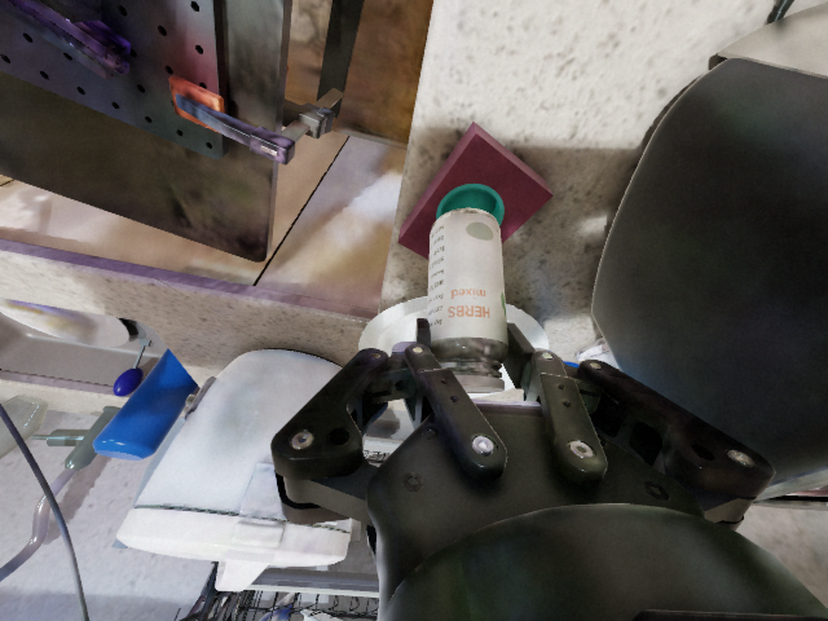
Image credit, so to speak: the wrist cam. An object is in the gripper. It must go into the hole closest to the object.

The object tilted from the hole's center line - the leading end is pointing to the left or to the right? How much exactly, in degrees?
Right, 4 degrees
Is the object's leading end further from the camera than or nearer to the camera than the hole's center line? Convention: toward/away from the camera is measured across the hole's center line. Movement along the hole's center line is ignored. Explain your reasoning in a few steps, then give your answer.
Leading end at [464, 228], hole at [469, 216]
Gap along the axis ≈ 37.9 mm
Pushed straight in, it lands at [461, 201]
Its miss has a component of 16.7 px nearer to the camera
Scale that way ≈ 1.18 px/mm
Offset = 16.7 / 1.18 = 14.2 mm
=> Nearer
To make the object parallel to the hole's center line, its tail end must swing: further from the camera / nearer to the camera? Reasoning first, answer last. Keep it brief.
Leading end at [464, 228]
50 mm back along its center line: [465, 296]
If it were straight, that would be at [468, 278]
The difference has a component of 20.9 px further from the camera
At about 1.23 px/mm, that's 20.9 / 1.23 = 17.0 mm
Its tail end leans asin(17.0 / 50) = 20° that way, so its leading end points nearer to the camera
=> Nearer
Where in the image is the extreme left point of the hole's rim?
[440, 221]
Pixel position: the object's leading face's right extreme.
[497, 225]
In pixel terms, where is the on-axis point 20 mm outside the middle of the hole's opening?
[471, 230]
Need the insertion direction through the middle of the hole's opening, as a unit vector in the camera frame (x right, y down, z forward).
[0.07, -0.75, 0.66]
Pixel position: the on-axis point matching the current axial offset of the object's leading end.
[472, 245]
